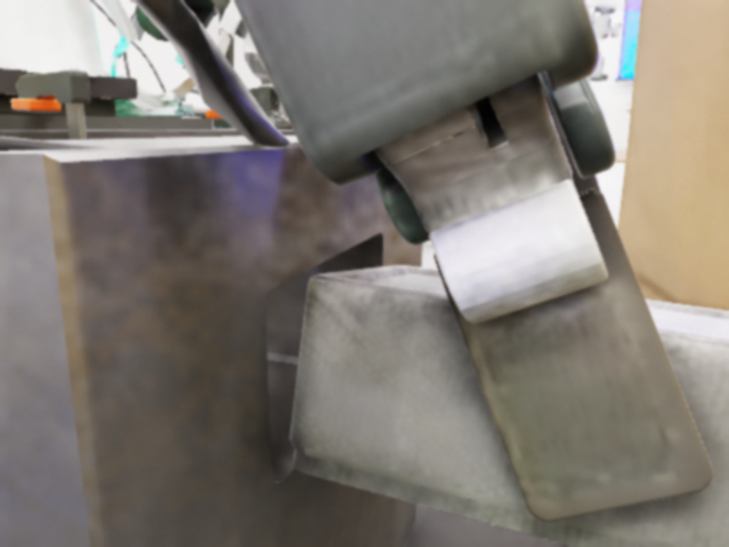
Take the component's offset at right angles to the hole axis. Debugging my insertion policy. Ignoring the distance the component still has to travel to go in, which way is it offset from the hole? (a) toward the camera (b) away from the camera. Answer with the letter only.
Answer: b
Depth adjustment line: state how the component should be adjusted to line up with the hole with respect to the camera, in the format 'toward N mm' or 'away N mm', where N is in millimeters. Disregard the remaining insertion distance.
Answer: toward 2.7 mm
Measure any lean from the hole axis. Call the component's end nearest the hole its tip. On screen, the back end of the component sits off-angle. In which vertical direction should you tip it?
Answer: Up
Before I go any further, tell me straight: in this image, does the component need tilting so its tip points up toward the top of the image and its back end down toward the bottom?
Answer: No
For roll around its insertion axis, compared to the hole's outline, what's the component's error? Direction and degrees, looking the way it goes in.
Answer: Clockwise 11°
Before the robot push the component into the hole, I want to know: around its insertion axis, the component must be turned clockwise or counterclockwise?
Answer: Counterclockwise
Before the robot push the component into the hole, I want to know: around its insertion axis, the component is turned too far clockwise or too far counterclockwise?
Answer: Too far clockwise
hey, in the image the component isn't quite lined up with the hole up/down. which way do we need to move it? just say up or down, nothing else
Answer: up
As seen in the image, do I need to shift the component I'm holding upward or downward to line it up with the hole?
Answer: upward
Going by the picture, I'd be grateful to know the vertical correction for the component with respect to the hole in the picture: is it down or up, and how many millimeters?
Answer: Up, 1.0 mm
